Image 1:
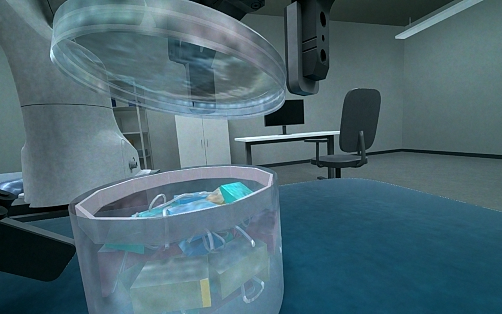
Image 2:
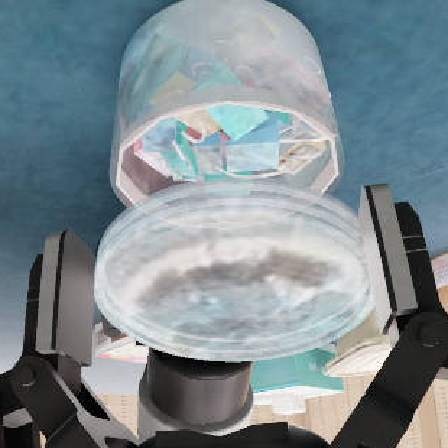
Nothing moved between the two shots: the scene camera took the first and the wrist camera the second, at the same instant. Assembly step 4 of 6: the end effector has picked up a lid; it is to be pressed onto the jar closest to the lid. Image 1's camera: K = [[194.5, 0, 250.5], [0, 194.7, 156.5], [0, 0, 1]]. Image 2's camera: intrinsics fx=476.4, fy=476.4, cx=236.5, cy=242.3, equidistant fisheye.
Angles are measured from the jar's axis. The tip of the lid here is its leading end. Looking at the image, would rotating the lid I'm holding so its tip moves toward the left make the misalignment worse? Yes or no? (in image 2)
No
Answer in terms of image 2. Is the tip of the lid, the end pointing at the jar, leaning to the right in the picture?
Yes
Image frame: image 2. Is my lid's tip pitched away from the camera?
Yes.
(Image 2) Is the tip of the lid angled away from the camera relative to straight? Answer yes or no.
yes
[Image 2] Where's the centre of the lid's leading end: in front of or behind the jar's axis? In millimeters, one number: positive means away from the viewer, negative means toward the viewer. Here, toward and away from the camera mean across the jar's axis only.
-4.2
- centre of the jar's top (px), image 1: (188, 182)
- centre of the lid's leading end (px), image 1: (187, 97)
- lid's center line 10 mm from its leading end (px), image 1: (189, 78)
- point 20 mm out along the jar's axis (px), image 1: (184, 145)
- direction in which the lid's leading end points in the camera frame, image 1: [-0.07, 1.00, -0.03]
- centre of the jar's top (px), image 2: (227, 178)
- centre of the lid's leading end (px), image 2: (237, 276)
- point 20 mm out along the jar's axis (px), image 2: (230, 220)
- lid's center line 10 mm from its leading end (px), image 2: (238, 299)
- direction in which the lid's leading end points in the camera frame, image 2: [-0.02, -0.80, 0.60]
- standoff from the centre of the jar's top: 45.2 mm
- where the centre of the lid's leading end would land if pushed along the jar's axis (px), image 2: (230, 172)
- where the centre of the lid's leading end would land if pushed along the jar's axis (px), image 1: (197, 180)
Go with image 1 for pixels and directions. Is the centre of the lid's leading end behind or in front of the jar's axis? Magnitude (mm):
0.3 mm behind
